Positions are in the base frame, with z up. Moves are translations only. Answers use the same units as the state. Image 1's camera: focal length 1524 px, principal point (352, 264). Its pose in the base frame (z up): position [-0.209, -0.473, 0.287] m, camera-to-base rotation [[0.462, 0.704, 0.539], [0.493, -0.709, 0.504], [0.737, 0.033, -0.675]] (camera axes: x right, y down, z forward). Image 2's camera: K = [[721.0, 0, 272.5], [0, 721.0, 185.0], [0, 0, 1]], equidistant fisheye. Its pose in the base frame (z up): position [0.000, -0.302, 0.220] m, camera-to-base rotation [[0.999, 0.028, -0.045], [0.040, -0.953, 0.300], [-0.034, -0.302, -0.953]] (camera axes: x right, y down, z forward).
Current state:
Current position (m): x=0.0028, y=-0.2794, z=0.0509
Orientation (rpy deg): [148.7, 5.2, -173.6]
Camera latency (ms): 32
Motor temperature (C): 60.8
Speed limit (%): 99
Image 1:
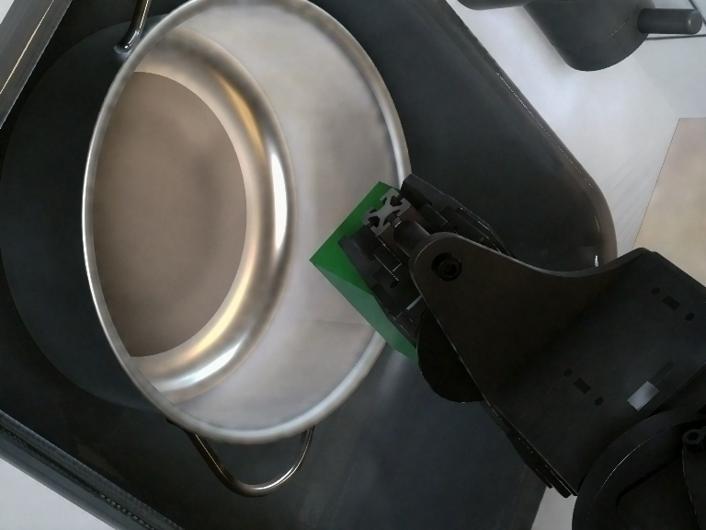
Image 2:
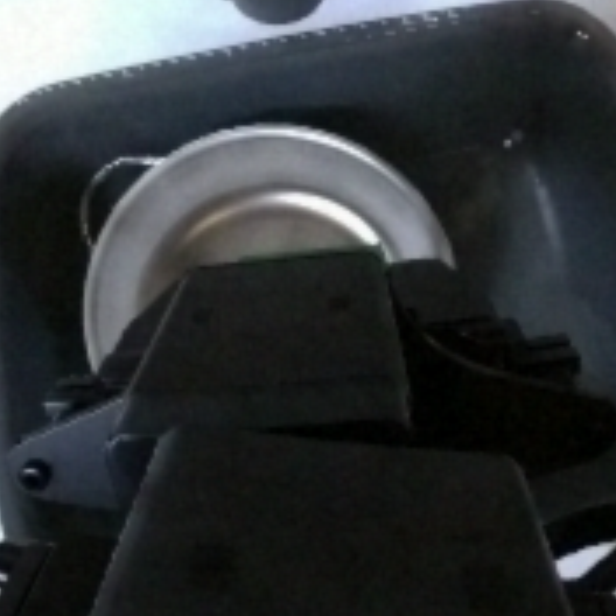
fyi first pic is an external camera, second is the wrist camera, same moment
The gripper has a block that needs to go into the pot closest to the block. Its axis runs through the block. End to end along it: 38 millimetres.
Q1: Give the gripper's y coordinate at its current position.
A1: -0.2794
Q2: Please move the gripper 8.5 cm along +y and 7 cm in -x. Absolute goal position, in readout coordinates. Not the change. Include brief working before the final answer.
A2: Now at x=0.0028, y=-0.2794, z=0.0509
Move by x=-0.0700, y=0.0850, z=0.0000
x: 0.0028 - 0.0700 = -0.0672
y: -0.2794 + 0.0850 = -0.1944
z: 0.0509 + 0.0000 = 0.0509
Answer: x=-0.0672, y=-0.1944, z=0.0509
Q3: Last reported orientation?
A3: [148.7, 5.2, -173.6]
